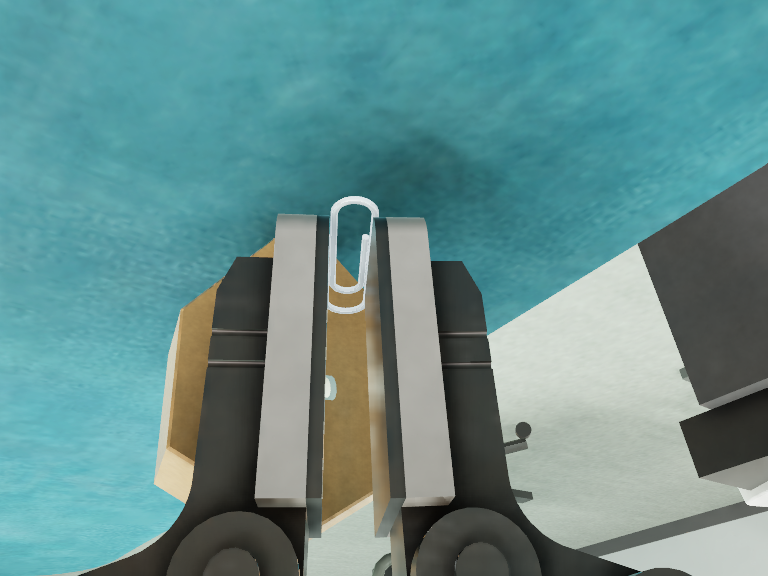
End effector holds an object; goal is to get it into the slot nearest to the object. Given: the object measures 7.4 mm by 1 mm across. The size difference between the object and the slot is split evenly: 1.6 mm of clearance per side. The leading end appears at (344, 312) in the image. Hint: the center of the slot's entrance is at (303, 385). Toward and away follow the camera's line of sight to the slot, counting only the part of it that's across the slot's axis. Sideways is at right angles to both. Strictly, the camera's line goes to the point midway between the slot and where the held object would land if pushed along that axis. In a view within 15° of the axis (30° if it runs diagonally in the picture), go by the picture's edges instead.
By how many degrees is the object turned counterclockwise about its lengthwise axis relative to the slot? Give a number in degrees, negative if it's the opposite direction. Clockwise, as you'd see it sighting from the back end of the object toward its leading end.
-4

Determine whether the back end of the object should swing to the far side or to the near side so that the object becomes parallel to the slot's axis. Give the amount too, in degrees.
Far side, 9°

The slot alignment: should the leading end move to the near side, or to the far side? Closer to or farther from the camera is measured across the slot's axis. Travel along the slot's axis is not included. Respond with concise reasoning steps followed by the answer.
Leading end at (344, 312), slot at (303, 385)
Gap along the axis ≈ 23.5 mm
Pushed straight in, it lands at (304, 375)
Its miss has a component of 8.1 px to the far side
Scale that way ≈ 4.62 px/mm
Offset = 8.1 / 4.62 = 1.8 mm
Final answer: Near side

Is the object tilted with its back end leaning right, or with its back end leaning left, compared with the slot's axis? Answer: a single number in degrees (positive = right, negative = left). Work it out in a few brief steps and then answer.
Leading end at (344, 312)
20 mm back along its center line: (349, 236)
If it were straight, that would be at (392, 239)
The difference has a component of 37.0 px left
At about 7.22 px/mm, that's 37.0 / 7.22 = 5.1 mm
Its back end leans asin(5.1 / 20) = 15° that way, so its leading end points right
Final answer: -15

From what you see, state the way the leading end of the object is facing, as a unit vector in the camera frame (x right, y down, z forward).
[-0.08, 0.56, 0.83]

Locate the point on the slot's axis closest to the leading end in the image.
(345, 322)
